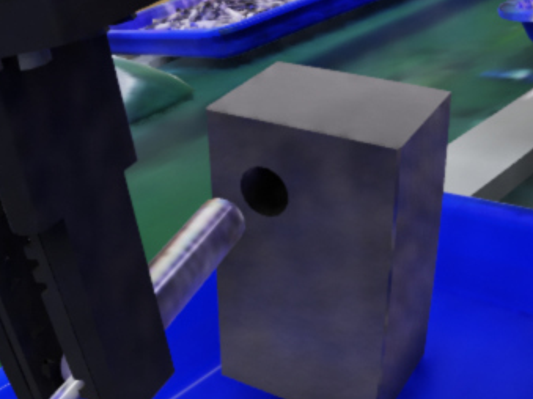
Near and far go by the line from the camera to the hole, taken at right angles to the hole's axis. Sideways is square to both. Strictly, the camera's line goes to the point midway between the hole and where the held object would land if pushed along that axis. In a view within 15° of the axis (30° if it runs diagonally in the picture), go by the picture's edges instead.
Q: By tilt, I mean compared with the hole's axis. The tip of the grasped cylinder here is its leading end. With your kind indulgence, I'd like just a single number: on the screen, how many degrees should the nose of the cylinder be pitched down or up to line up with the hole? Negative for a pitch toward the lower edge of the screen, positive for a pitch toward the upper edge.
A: -6°
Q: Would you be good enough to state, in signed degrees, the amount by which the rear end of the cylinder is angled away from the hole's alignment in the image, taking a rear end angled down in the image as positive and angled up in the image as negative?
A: +6°
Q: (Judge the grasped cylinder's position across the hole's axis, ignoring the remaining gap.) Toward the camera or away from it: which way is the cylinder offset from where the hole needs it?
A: Away
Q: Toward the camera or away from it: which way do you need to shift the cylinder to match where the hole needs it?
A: Toward
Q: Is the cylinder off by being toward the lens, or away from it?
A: Away from the lens, 1.6 mm.
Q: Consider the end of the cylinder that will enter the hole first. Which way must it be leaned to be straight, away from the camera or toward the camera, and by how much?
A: Toward the camera, 5°
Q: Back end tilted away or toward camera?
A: toward
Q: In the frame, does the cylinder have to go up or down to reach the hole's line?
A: It has to go down in the frame.
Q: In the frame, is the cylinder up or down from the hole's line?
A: It's up from the line in the frame.
